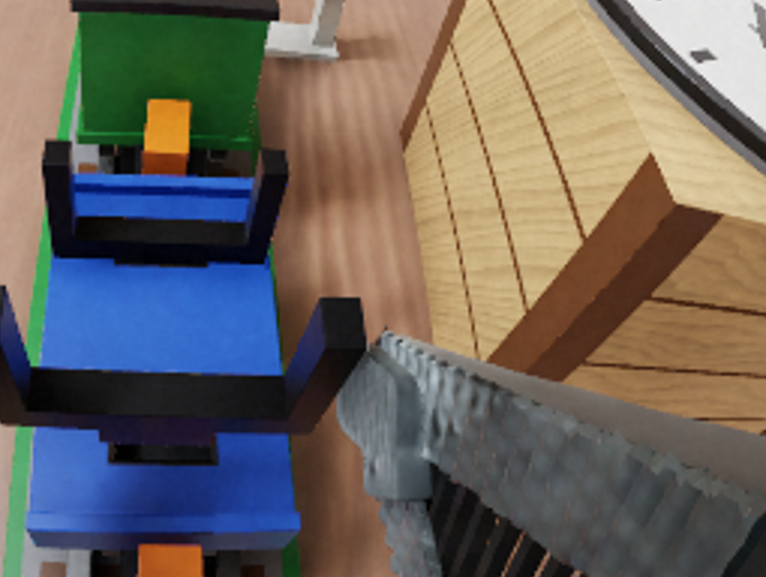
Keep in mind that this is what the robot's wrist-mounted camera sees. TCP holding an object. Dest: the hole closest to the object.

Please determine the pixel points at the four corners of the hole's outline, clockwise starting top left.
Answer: x=112, y=418, x=211, y=419, x=213, y=460, x=111, y=459

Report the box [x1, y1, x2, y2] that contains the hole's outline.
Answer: [111, 418, 213, 460]

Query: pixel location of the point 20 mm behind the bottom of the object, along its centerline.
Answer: x=158, y=386

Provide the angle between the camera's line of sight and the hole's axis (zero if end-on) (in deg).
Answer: 22

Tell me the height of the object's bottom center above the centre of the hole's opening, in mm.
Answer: 22.2

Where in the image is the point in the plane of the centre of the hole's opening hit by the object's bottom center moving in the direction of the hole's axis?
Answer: x=151, y=467

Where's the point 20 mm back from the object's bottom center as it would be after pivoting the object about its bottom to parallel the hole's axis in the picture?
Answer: x=159, y=380

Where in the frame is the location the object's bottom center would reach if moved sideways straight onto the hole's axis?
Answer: x=167, y=396

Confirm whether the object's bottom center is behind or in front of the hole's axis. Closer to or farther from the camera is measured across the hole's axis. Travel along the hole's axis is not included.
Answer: in front

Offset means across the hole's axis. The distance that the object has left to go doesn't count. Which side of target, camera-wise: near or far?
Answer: Near.

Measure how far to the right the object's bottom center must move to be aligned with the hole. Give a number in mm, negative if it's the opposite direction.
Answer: 1.7

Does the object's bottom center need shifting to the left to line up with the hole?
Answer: no

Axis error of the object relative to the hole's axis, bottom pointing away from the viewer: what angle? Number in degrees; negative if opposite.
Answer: 3

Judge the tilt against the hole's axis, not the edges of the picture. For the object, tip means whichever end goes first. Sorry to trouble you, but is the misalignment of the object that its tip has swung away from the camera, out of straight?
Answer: Yes
